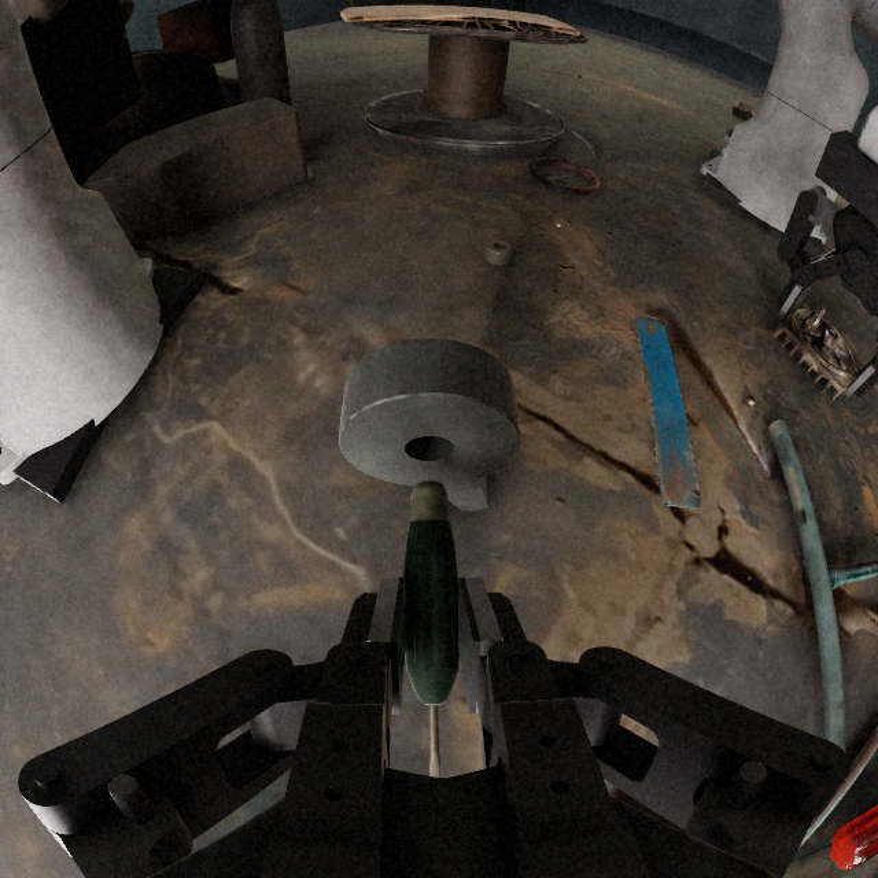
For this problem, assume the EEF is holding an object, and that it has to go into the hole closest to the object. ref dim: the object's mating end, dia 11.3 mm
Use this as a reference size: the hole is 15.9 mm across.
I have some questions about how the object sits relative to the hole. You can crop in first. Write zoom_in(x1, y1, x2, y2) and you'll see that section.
zoom_in(300, 370, 570, 640)
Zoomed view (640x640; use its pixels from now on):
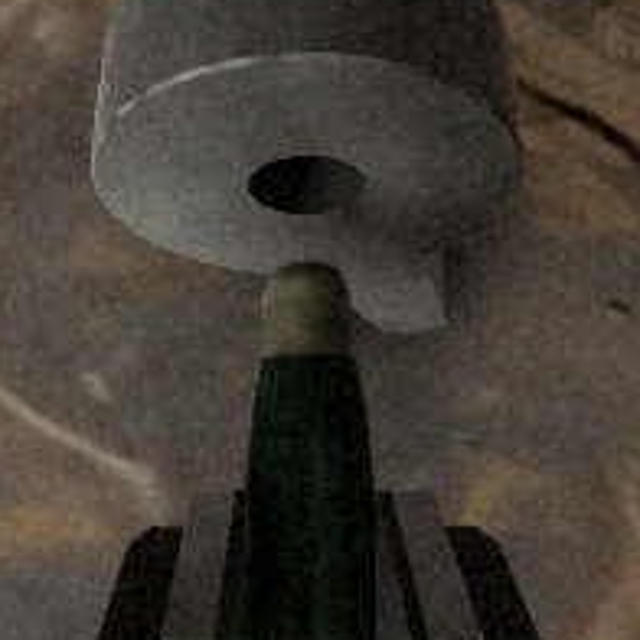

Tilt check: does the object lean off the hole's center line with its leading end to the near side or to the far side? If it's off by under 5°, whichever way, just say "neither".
near side

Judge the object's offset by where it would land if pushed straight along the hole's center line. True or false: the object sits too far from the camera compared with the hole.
True

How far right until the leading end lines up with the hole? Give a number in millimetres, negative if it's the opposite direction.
0.3
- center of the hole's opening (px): [307, 186]
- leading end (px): [306, 263]
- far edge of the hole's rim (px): [307, 214]
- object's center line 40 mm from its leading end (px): [311, 573]
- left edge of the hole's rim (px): [247, 187]
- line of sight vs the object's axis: 79.4°
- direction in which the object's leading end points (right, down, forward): [-0.02, -0.96, 0.28]
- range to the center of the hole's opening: 13.9 cm
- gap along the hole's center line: 10.4 mm
